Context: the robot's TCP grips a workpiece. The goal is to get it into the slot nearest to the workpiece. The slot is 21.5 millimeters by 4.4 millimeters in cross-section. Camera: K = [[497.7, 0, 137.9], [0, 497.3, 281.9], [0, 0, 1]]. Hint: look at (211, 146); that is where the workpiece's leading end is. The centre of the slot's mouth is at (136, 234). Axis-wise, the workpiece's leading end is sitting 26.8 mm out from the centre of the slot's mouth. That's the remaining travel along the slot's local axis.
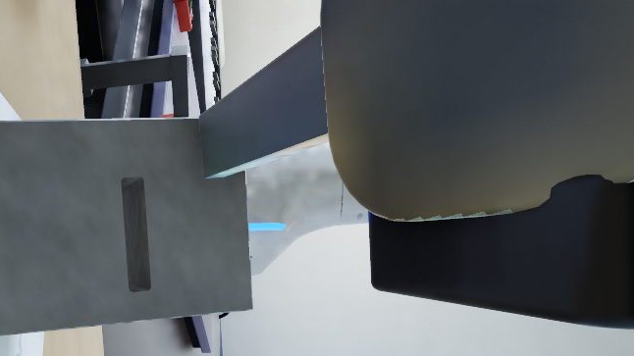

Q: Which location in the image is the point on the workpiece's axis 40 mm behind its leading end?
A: (457, 13)
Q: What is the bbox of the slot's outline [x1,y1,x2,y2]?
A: [120, 176, 151, 292]
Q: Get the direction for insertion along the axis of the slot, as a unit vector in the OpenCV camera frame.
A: [-0.21, -0.06, 0.98]
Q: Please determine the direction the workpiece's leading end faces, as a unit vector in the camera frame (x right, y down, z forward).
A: [-0.21, -0.07, 0.97]
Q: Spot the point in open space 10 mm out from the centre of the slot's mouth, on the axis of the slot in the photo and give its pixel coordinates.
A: (148, 233)
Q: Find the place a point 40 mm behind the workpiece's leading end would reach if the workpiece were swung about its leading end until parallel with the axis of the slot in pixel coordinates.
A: (456, 6)
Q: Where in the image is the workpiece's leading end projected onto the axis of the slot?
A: (176, 229)
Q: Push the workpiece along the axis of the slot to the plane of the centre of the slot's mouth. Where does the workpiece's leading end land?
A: (161, 175)
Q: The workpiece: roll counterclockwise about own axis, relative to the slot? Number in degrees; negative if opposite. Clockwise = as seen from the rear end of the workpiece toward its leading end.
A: 2.3
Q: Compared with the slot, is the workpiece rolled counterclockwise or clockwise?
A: counterclockwise
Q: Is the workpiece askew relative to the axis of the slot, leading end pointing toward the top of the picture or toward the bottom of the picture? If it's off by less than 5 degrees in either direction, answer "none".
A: none
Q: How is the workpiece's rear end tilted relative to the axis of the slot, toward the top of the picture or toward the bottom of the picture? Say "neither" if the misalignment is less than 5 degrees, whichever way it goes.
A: neither
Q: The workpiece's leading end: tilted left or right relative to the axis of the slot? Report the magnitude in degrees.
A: left, 0.1 degrees
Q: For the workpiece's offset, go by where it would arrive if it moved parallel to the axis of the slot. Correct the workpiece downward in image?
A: Yes
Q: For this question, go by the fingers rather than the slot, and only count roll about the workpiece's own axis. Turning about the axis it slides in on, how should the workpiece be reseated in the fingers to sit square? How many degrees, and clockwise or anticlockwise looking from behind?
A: 2.2 degrees clockwise
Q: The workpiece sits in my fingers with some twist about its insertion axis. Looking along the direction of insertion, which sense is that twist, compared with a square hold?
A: Counterclockwise
